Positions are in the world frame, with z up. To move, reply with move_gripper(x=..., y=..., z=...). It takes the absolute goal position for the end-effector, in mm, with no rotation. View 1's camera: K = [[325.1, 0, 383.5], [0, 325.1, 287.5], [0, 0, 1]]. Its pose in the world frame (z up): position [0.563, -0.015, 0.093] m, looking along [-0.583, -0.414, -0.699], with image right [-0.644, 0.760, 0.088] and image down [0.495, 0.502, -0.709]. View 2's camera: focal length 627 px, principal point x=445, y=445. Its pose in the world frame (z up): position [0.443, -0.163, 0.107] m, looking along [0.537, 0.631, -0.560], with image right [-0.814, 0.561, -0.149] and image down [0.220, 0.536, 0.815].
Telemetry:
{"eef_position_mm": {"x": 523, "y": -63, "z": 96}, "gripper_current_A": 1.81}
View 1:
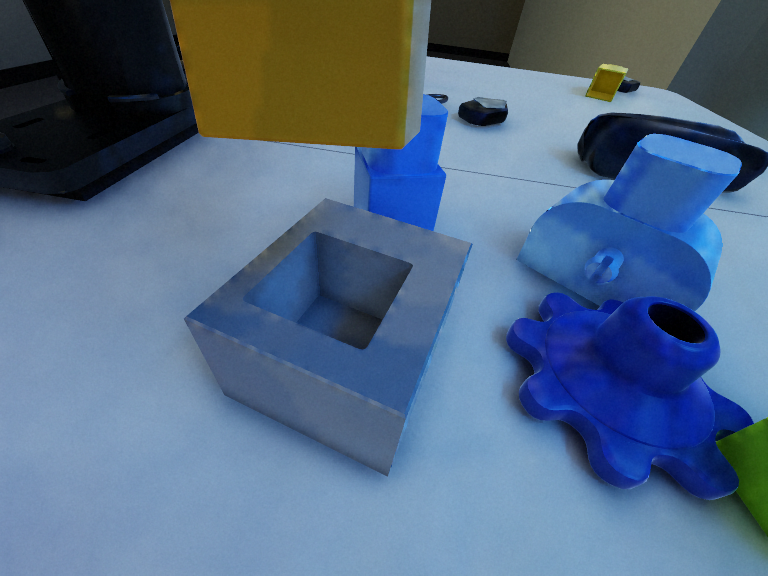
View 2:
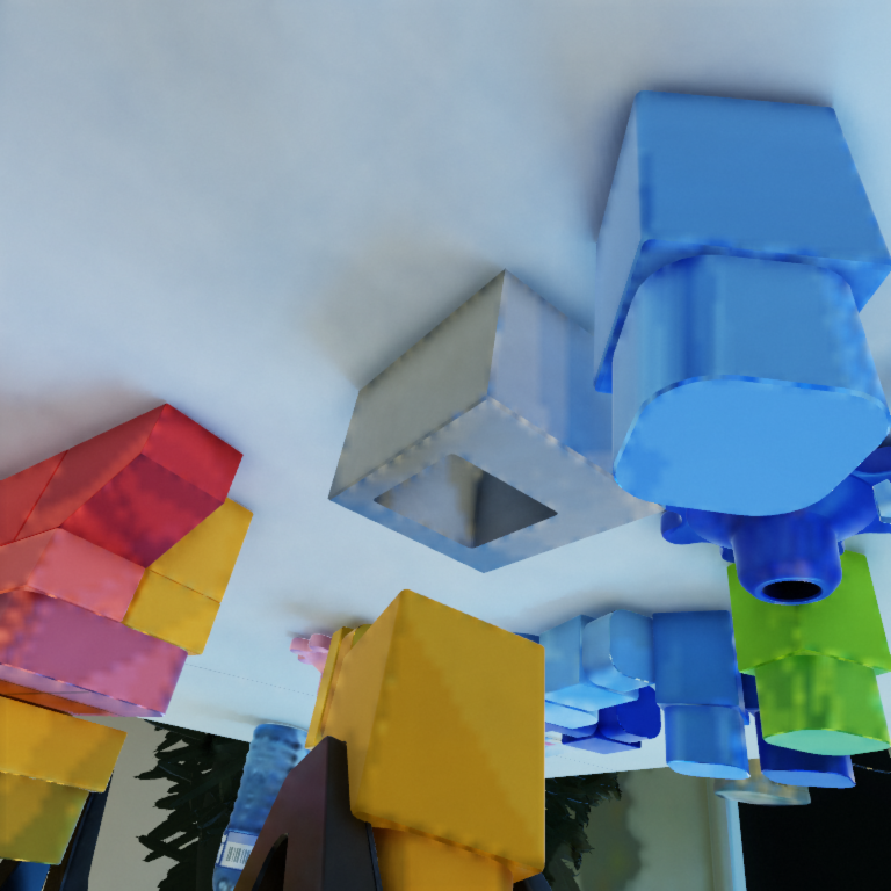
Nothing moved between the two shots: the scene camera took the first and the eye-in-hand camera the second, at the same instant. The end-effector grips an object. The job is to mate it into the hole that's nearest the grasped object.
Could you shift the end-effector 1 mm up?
move_gripper(x=523, y=-63, z=97)
